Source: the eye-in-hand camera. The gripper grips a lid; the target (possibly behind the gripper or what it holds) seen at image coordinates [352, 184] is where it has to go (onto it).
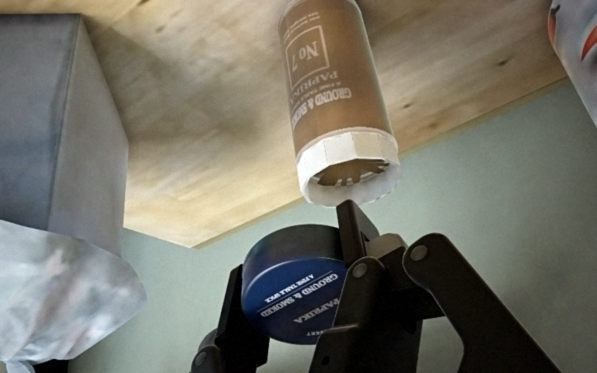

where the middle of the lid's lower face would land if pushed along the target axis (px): [296, 187]
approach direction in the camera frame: [-0.12, -0.86, 0.49]
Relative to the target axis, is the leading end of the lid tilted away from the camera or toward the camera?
away
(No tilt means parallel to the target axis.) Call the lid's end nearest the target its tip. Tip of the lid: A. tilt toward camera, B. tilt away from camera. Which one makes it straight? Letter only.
A
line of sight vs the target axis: 62°
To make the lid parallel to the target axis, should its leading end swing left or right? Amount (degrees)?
left, 2°
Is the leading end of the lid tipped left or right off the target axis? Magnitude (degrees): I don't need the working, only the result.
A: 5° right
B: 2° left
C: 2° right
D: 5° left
C
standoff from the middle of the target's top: 38.7 mm
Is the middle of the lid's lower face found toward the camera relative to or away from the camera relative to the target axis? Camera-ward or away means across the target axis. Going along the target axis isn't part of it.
toward
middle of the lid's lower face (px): [308, 272]
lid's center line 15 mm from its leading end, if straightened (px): [313, 310]
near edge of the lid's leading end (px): [298, 224]
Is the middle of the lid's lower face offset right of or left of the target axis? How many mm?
left, 24.1 mm
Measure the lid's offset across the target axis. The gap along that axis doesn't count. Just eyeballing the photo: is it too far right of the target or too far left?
It's too far left.
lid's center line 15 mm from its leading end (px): [310, 303]
